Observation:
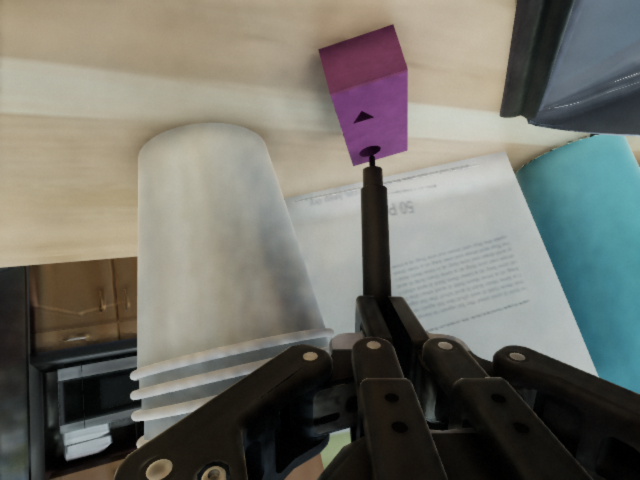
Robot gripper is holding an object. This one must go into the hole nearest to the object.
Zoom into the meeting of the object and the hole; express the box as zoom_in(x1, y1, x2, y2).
zoom_in(320, 130, 420, 230)
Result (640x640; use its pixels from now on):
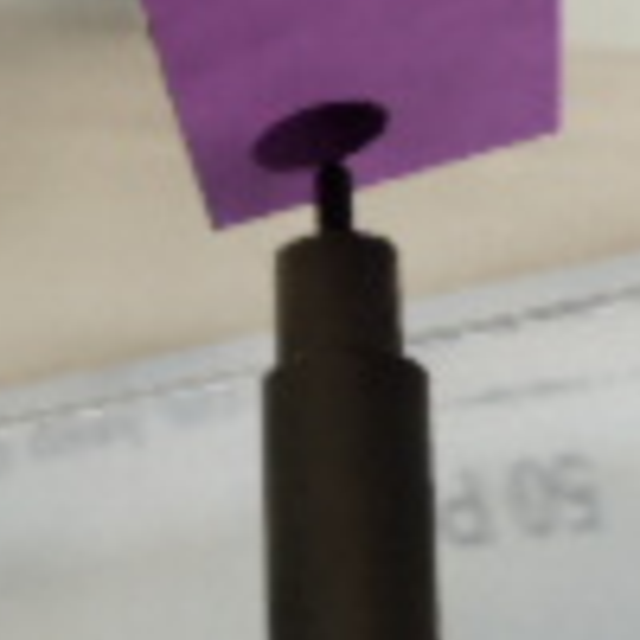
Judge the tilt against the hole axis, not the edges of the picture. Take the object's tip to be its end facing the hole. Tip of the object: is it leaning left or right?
Right.
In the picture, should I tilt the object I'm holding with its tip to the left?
Yes
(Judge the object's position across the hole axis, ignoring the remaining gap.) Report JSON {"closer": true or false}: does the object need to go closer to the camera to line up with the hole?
{"closer": true}
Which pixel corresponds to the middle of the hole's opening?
[319, 136]
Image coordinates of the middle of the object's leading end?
[332, 161]
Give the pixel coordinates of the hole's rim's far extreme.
[327, 164]
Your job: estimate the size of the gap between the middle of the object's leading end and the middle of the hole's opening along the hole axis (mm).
1.1 mm
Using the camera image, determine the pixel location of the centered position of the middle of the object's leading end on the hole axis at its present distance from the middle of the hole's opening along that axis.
[323, 151]
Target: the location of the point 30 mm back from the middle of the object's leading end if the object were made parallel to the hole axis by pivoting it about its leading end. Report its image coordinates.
[447, 575]
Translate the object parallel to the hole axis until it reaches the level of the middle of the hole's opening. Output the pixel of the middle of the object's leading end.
[328, 147]
